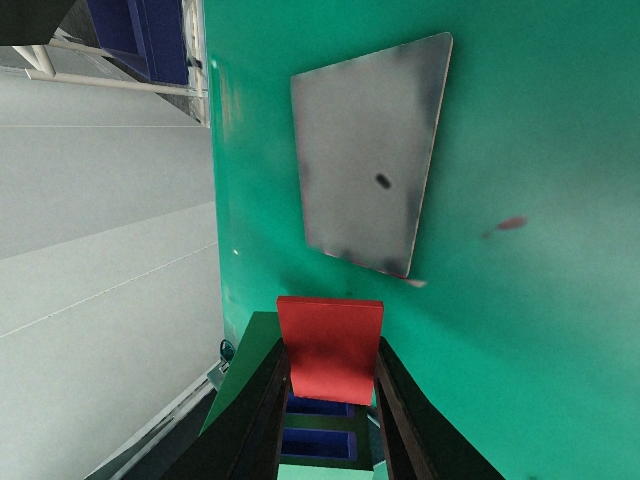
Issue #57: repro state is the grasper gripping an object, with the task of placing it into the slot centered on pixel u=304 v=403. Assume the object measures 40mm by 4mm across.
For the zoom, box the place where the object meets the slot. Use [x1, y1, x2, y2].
[260, 200, 540, 480]
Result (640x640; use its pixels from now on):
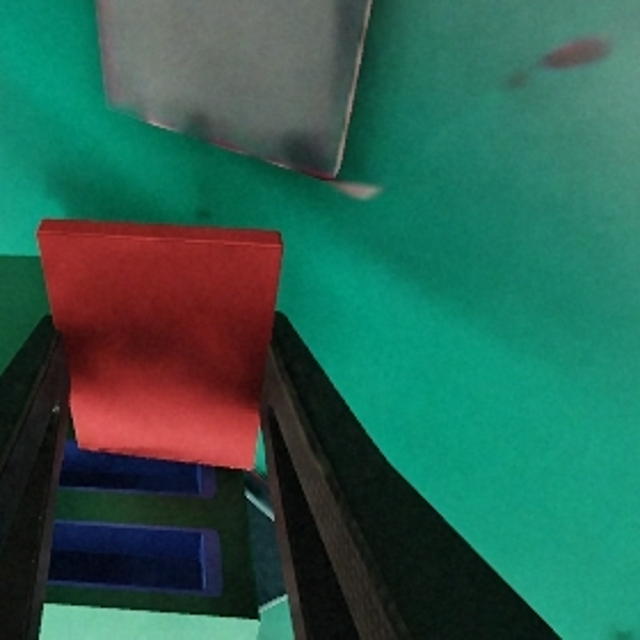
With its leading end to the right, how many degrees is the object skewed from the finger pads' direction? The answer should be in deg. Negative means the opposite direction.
+0.6
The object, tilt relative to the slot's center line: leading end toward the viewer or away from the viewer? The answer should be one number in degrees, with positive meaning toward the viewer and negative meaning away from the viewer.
+1.1
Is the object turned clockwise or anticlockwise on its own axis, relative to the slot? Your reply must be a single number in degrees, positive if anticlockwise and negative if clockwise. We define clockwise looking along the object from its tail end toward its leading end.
-3.6
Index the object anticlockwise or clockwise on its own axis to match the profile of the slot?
Anticlockwise
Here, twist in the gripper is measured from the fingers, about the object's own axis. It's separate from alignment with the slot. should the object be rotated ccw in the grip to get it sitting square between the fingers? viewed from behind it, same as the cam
yes
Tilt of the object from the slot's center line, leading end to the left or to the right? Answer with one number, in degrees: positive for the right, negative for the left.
+0.2
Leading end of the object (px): x=164, y=450
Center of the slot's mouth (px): x=102, y=465
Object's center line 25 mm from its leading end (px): x=162, y=386
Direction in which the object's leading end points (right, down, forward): [0.05, 0.88, 0.46]
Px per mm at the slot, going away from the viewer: 5.1
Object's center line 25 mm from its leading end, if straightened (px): x=162, y=389
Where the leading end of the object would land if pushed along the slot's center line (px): x=164, y=454
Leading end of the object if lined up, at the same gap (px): x=102, y=461
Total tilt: 1.1°
